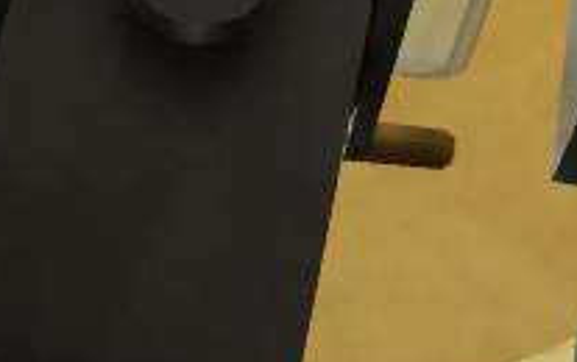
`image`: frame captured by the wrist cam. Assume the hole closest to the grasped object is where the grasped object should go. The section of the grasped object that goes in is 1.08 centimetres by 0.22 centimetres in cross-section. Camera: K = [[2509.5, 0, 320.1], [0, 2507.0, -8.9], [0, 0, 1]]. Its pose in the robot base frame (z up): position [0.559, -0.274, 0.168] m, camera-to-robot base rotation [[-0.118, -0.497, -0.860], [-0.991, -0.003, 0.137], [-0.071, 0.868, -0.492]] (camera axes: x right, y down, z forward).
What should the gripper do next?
Swing the grasped object's back end 4° left, pivoting on its leading end. Twist it 12° counterclockwise, as seen from its back end. Move the grasped object 1.6 mm away from the camera. Then push it straight in.

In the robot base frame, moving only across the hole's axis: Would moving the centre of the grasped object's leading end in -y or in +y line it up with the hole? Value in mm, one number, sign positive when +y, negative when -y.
-0.3

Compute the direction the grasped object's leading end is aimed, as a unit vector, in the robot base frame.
[-0.97, 0.23, -0.03]

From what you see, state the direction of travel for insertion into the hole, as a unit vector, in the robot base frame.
[-0.99, 0.17, 0.00]

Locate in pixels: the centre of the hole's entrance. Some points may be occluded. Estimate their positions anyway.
[375, 142]

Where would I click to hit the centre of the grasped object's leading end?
[385, 66]

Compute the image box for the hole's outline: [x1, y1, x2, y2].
[296, 116, 455, 169]

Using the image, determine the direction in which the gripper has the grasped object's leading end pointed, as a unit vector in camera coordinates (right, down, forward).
[-0.12, 0.46, 0.88]

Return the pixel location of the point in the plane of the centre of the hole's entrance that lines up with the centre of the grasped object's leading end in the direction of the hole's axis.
[370, 161]
